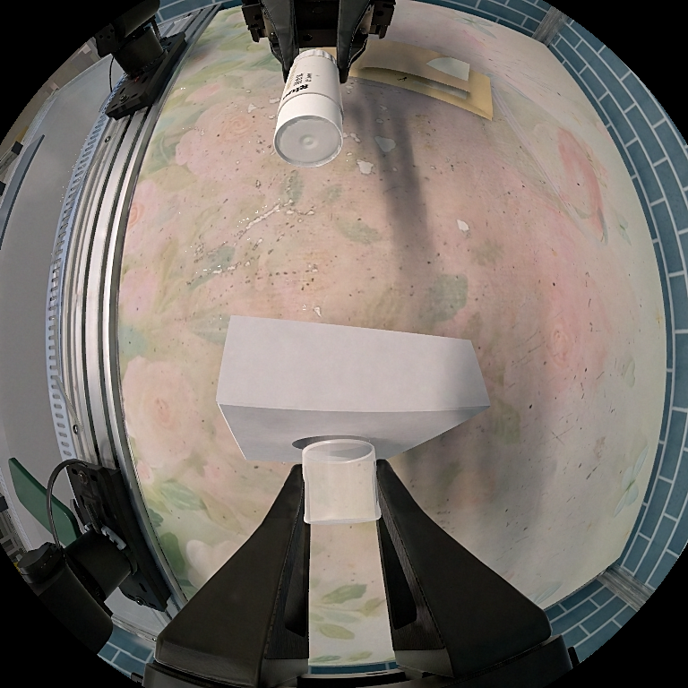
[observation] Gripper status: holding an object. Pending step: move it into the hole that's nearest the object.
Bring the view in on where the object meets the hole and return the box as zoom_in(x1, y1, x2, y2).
zoom_in(260, 390, 430, 560)
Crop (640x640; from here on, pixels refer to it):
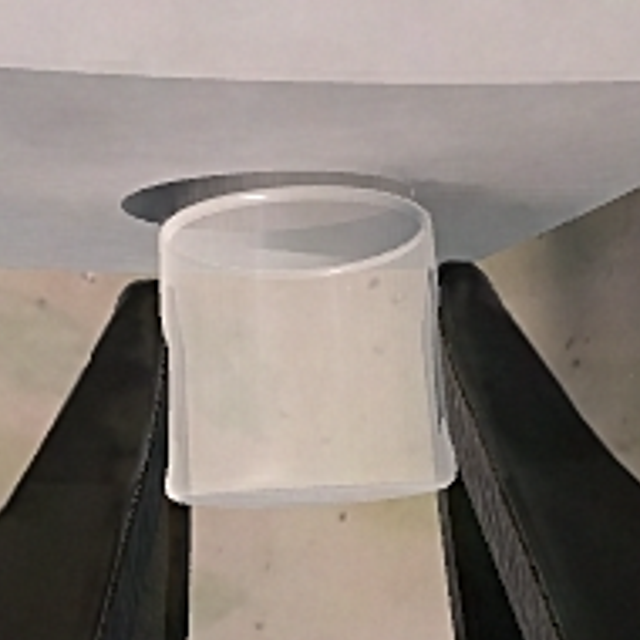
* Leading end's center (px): [295, 233]
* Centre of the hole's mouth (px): [267, 205]
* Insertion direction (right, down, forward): [-0.06, -0.84, 0.54]
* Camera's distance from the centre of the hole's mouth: 10.3 cm
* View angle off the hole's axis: 78.3°
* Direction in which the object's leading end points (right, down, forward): [-0.06, -0.75, 0.66]
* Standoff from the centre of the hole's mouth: 3.5 mm
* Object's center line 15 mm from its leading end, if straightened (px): [305, 388]
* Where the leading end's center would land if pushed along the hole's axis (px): [293, 198]
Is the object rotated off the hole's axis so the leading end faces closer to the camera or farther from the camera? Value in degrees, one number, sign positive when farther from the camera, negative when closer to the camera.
8.7
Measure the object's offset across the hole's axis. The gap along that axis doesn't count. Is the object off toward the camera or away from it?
toward
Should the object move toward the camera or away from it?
away
